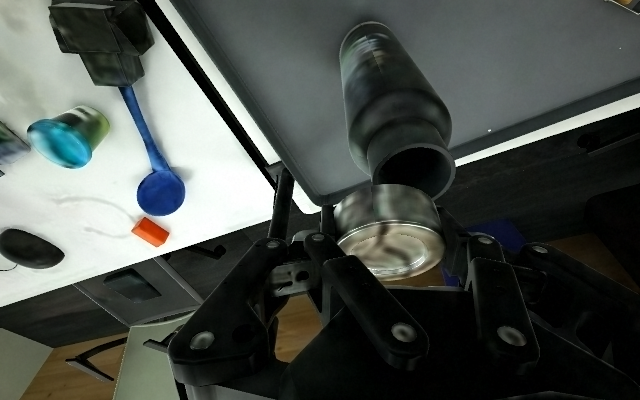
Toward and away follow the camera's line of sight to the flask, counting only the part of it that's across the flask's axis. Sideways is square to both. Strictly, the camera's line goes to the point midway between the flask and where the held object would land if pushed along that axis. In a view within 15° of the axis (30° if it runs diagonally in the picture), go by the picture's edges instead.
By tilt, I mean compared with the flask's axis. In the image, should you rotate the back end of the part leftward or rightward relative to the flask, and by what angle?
Rightward, 3°

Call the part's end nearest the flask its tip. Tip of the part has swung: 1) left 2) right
2

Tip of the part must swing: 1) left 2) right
1

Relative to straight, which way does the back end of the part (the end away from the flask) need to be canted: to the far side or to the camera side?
Camera side

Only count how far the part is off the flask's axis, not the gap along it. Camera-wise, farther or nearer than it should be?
Farther

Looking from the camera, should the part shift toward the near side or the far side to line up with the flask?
Near side

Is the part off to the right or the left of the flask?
It's off to the left.

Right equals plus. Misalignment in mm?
-22.3 mm
